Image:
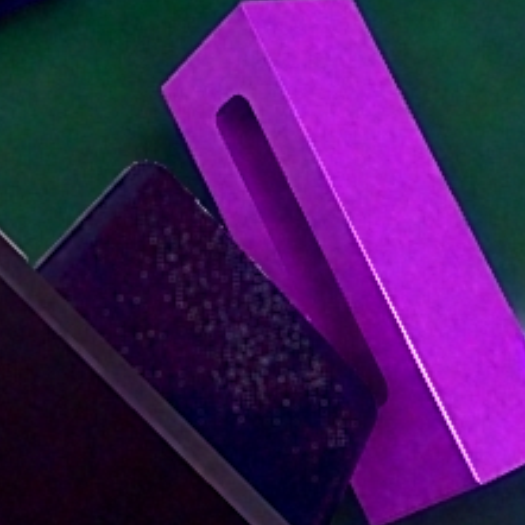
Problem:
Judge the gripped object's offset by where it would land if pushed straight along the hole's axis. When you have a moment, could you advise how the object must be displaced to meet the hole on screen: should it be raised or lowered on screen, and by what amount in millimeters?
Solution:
Raised, 4.9 mm
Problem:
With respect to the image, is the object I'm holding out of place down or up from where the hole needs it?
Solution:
down
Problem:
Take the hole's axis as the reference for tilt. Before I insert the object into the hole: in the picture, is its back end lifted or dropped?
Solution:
Dropped
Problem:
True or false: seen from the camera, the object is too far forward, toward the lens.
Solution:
True
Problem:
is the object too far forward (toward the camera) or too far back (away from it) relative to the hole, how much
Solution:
too far forward, 3.5 mm
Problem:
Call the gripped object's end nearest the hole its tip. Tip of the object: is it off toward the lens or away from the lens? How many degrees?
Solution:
Away from the lens, 16.4°
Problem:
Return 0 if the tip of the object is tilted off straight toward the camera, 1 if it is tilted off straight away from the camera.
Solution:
1
